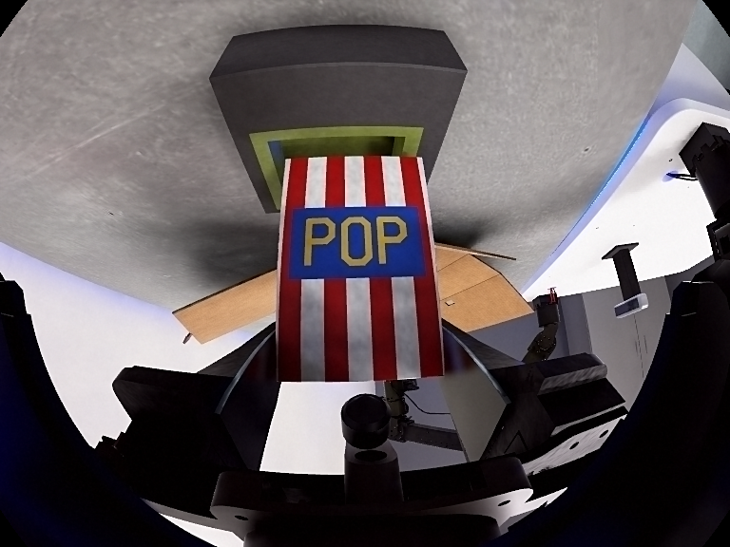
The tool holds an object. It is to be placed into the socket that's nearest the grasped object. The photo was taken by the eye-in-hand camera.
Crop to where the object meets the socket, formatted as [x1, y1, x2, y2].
[50, 20, 490, 460]
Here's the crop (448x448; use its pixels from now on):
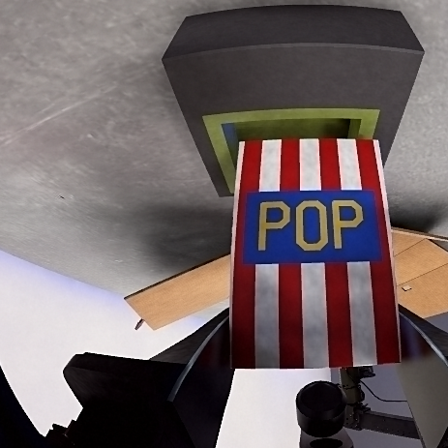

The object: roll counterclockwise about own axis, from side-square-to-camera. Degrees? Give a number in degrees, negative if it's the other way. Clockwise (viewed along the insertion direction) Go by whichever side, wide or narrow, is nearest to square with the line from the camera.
-1

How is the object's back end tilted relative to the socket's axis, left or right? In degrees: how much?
Left, 1°

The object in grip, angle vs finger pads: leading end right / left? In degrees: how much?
0°

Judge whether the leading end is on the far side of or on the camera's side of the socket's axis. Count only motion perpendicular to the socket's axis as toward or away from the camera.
Far side

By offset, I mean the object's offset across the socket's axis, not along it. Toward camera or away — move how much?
2.9 mm toward the camera.

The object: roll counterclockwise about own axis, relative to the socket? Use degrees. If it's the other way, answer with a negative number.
0

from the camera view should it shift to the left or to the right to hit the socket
to the left

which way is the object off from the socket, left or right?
right
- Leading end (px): (308, 172)
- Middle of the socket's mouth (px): (292, 155)
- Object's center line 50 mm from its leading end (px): (311, 259)
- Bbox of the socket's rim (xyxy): [220, 118, 361, 186]
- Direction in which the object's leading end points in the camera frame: [-0.04, -0.94, 0.34]
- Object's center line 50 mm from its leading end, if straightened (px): (313, 259)
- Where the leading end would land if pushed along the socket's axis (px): (308, 158)
